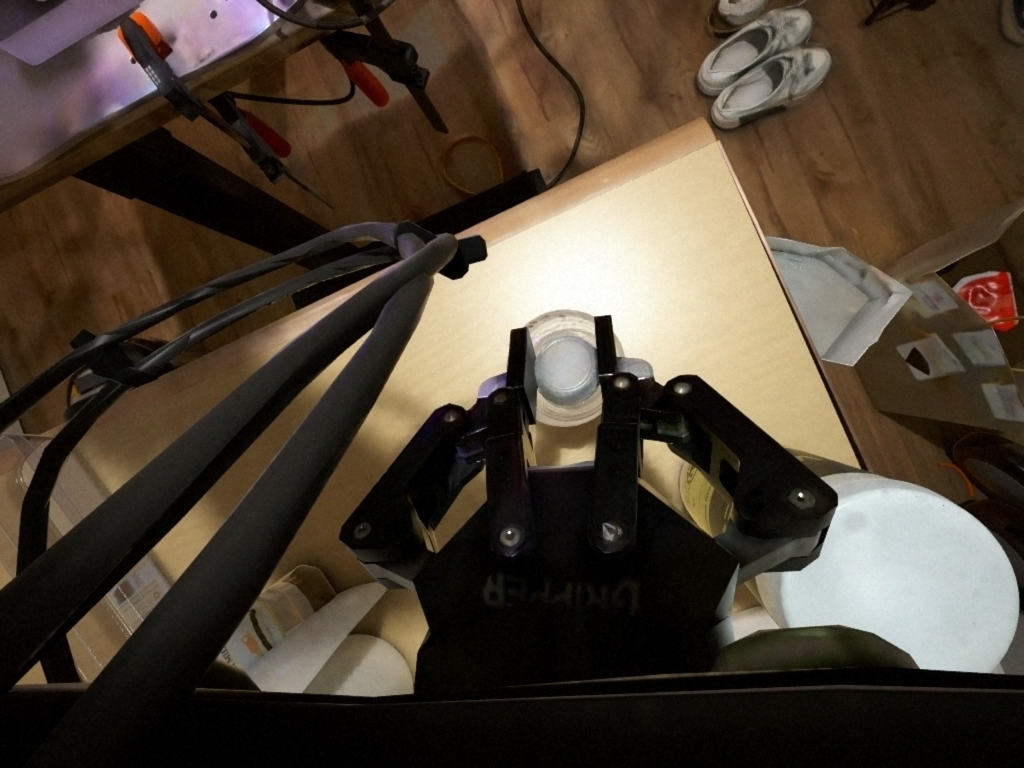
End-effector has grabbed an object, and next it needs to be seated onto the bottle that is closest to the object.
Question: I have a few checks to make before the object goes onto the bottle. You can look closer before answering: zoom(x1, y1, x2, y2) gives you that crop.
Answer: zoom(520, 330, 640, 450)
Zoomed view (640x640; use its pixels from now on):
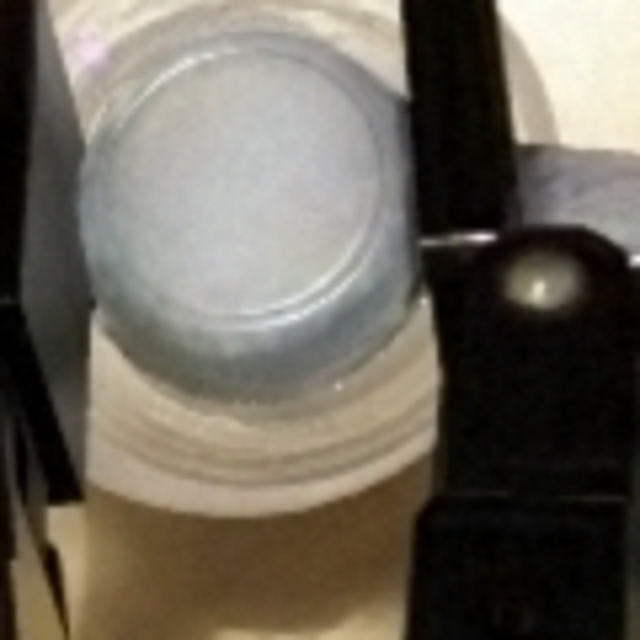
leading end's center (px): [258, 225]
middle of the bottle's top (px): [209, 186]
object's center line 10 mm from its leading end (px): [242, 190]
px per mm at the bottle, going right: 12.0
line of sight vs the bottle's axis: 3°
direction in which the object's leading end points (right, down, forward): [0.23, 0.25, 0.94]
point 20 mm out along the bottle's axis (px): [196, 179]
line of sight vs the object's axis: 17°
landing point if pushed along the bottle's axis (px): [261, 226]
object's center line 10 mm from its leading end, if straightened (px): [254, 224]
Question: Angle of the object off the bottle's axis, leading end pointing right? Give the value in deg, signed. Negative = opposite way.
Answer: 5
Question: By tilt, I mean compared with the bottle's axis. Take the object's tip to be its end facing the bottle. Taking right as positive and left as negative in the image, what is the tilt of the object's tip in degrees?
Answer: 5°
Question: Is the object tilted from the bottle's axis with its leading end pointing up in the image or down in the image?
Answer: down
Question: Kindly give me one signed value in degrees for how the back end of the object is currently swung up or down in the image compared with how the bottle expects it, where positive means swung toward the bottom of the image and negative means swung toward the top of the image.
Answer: -15°
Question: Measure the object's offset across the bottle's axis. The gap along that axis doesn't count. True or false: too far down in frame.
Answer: True
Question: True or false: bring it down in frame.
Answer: False
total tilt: 16°
